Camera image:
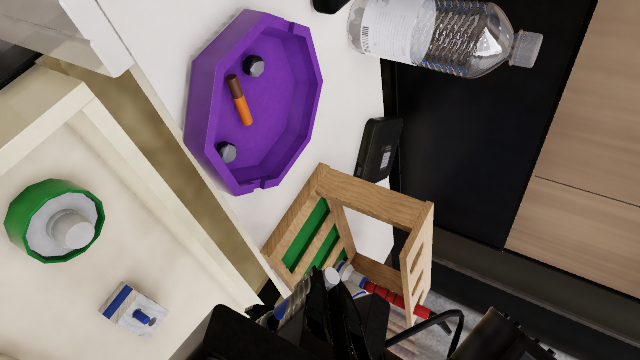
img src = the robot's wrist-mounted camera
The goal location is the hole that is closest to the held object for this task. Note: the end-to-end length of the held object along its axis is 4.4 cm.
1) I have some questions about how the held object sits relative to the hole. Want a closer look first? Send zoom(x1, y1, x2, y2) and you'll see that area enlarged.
zoom(220, 260, 320, 360)
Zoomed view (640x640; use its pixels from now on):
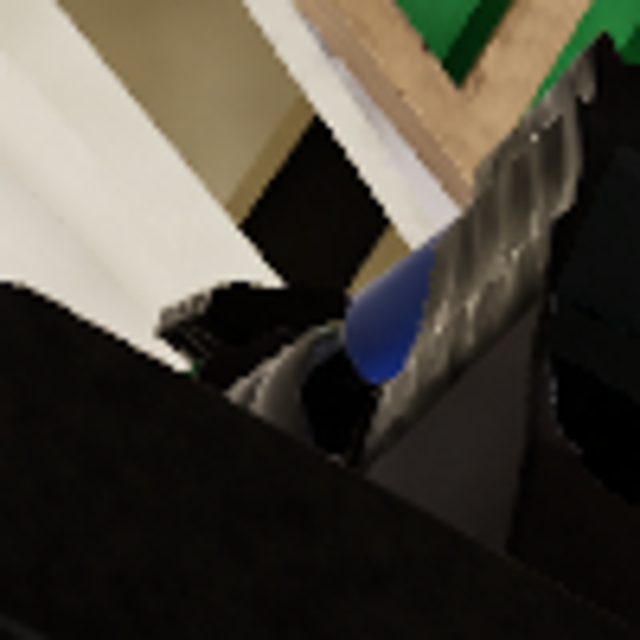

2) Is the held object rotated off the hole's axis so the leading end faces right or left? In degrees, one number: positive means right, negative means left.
-10

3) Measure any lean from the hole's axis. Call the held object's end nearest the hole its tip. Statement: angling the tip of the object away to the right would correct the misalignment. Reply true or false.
true

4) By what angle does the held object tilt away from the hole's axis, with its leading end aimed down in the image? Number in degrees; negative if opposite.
9

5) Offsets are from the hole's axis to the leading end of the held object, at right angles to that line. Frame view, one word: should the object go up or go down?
down

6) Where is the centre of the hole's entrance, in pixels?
(362, 399)

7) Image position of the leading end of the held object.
(383, 341)

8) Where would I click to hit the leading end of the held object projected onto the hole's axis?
(408, 369)

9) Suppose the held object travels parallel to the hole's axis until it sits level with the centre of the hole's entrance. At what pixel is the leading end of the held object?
(338, 372)

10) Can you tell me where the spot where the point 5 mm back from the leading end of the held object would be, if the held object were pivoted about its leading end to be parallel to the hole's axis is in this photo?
(407, 325)
